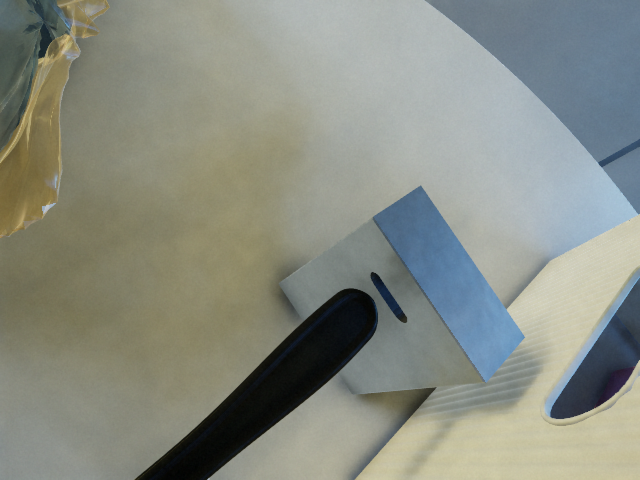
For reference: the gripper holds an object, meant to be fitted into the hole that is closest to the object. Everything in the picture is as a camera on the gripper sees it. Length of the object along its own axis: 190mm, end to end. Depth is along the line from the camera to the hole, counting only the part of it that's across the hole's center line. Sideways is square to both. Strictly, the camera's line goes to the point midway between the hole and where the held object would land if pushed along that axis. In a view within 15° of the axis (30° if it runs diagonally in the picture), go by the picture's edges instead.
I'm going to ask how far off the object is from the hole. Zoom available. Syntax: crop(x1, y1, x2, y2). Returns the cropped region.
crop(220, 160, 460, 400)
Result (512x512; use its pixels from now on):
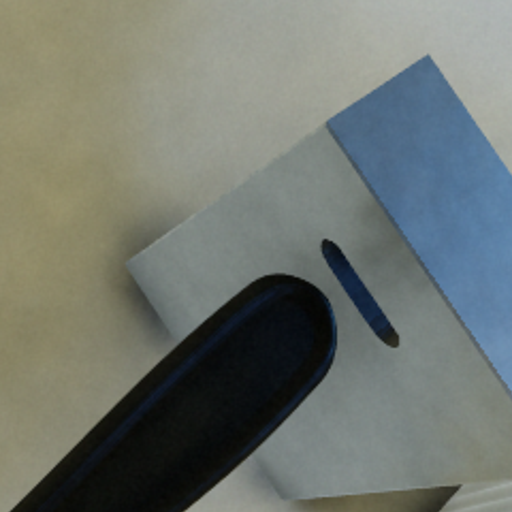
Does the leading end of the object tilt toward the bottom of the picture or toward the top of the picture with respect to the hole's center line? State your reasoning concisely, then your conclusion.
Leading end at (322, 297)
30 mm back along its center line: (196, 412)
If it were straight, that would be at (189, 402)
The difference has a component of 12.2 px toward the bottom of the picture
At about 6.79 px/mm, that's 12.2 / 6.79 = 1.8 mm
Its tail end leans asin(1.8 / 30) = 3° that way, so its leading end points toward the top of the picture
So: up
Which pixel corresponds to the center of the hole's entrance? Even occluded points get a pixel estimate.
(358, 293)
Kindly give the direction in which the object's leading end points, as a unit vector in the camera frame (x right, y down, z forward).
[0.68, -0.51, 0.52]
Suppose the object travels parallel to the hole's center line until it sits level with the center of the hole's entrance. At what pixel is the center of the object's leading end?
(349, 275)
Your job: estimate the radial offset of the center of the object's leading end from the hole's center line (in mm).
3.7 mm
